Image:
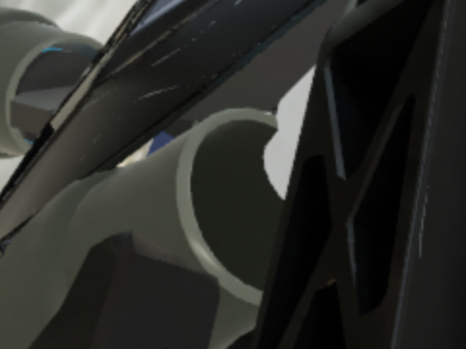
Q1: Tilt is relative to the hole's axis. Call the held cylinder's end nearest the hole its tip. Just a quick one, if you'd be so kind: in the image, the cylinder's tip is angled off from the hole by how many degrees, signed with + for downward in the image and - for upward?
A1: +11°
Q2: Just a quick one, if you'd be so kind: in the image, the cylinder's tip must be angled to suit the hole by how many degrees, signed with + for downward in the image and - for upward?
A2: -11°
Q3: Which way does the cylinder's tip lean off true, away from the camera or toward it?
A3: Toward
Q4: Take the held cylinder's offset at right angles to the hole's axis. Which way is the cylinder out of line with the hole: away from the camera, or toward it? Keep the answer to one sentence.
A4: It is out of line away from the camera.
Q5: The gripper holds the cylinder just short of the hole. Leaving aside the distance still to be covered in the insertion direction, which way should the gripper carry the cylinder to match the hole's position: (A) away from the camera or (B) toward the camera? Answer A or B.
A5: B
